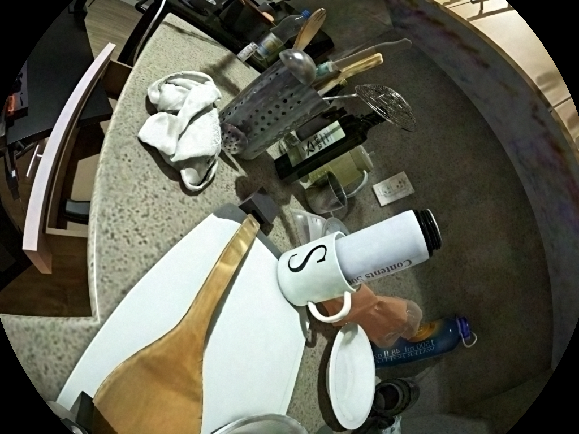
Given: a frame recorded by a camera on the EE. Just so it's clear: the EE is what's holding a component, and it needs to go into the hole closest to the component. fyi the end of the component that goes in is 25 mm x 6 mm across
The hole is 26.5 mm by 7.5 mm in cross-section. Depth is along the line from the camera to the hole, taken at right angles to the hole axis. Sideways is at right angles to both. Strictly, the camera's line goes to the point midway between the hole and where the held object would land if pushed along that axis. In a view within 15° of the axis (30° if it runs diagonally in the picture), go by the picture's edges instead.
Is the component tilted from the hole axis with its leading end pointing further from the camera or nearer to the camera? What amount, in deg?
Further, 15°

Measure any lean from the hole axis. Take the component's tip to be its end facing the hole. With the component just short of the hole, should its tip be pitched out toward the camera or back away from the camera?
Out toward the camera

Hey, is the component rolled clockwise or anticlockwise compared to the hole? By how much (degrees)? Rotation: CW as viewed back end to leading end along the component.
Anticlockwise, 2°

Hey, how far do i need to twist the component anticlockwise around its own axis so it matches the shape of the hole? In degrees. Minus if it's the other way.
-2

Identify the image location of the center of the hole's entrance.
[257, 217]

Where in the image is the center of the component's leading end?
[254, 220]

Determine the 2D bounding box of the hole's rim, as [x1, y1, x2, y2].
[250, 209, 265, 224]

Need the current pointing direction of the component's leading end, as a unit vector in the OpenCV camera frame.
[0.07, -0.36, 0.93]

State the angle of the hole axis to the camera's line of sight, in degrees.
39°

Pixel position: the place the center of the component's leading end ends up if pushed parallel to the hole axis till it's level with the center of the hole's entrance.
[257, 215]

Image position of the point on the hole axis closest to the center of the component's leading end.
[254, 221]
